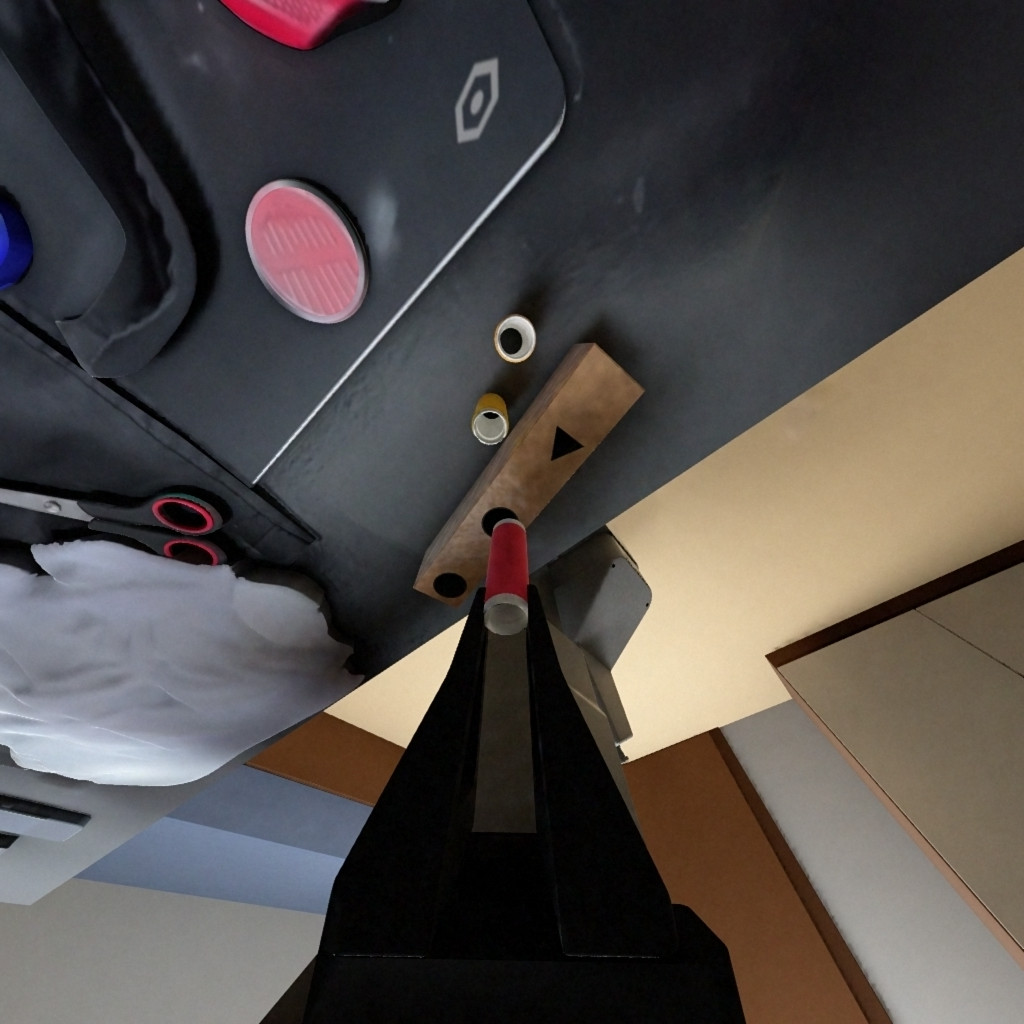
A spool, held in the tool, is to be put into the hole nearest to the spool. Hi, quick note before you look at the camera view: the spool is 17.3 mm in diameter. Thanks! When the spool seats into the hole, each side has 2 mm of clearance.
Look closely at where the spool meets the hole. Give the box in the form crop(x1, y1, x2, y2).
crop(380, 440, 600, 660)
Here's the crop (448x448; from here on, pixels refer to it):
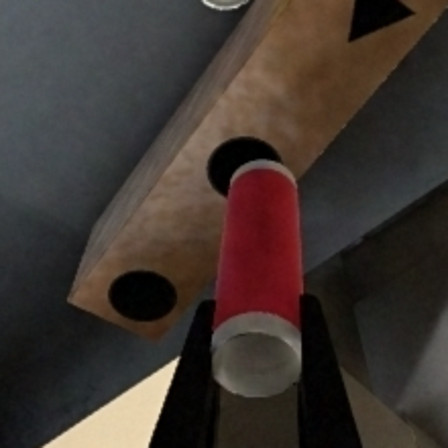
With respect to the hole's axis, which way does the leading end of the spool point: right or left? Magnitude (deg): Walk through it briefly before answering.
Leading end at (263, 187)
50 mm back along its center line: (257, 333)
If it were straight, that would be at (273, 334)
The difference has a component of 15.3 px left
At about 5.48 px/mm, that's 15.3 / 5.48 = 2.8 mm
Its rear end leans asin(2.8 / 50) = 3° that way, so its leading end points right
Answer: 3 degrees right
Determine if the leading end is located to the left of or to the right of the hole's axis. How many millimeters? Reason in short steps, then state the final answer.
Leading end at (263, 187), hole at (244, 170)
Gap along the axis ≈ 30.4 mm
Pushed straight in, it lands at (259, 132)
Its miss has a component of 16.1 px right
Scale that way ≈ 3.3 px/mm
Offset = 16.1 / 3.3 = 4.9 mm
Answer: 4.9 mm right
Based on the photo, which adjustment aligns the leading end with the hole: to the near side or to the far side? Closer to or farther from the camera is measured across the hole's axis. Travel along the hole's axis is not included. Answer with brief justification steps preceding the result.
Leading end at (263, 187), hole at (244, 170)
Gap along the axis ≈ 30.4 mm
Pushed straight in, it lands at (259, 132)
Its miss has a component of 36.8 px to the near side
Scale that way ≈ 2.88 px/mm
Offset = 36.8 / 2.88 = 12.8 mm
Answer: Far side
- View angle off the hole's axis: 31 degrees
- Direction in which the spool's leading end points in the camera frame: [0.01, -0.48, 0.88]
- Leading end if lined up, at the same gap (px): (246, 229)
